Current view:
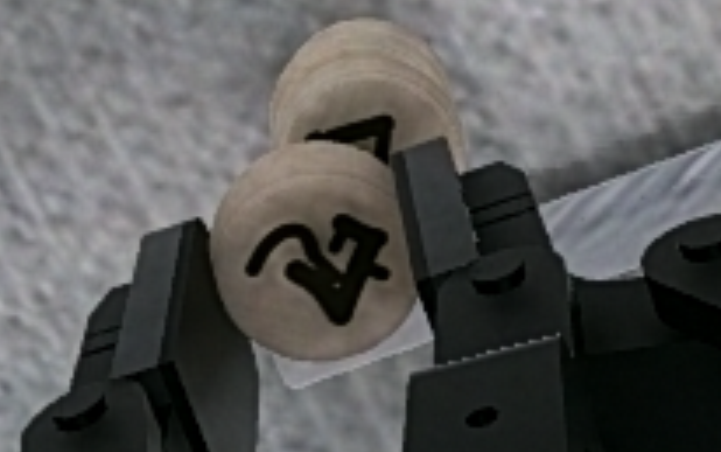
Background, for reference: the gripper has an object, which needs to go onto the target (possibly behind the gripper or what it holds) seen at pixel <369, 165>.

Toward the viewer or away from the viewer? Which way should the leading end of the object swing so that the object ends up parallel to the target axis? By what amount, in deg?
7° away
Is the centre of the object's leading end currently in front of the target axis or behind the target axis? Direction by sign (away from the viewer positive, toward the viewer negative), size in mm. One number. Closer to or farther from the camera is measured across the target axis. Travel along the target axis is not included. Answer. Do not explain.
2.2
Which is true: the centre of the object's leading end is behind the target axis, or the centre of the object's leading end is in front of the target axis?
behind
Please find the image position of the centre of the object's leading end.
(316, 228)
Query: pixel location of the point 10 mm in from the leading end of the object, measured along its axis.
(319, 269)
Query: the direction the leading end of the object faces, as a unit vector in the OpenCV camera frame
[-0.01, -0.26, 0.97]
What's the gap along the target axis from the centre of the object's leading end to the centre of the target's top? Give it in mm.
16.3 mm
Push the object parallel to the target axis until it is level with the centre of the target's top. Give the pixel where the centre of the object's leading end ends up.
(318, 182)
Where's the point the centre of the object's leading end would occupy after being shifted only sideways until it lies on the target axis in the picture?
(372, 210)
